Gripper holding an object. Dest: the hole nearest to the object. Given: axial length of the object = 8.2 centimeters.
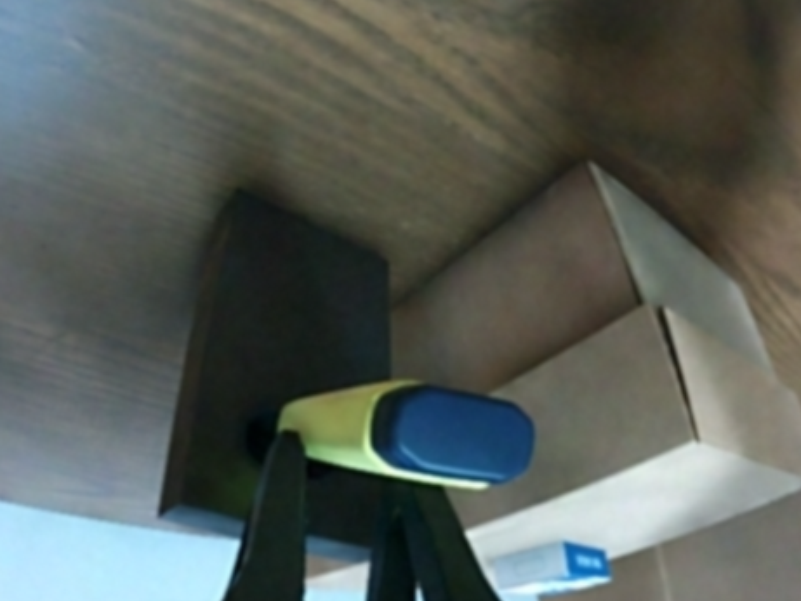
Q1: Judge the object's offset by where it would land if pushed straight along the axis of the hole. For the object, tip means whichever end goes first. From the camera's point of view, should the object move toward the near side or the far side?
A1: Toward the near side.
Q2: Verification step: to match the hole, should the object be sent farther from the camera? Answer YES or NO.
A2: NO
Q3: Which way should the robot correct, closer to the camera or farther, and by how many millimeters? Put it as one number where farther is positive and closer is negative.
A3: -3.3 mm
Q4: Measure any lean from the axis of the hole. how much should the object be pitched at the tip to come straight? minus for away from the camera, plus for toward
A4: +30°
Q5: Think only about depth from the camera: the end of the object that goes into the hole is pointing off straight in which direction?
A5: Away from the camera
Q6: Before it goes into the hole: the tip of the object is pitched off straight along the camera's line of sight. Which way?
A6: Away from the lens
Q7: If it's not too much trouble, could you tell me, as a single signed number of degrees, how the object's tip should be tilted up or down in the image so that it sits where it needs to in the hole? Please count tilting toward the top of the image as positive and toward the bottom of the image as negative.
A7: -6°
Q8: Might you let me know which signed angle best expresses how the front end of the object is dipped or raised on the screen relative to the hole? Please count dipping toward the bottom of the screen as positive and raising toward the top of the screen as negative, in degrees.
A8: -6°
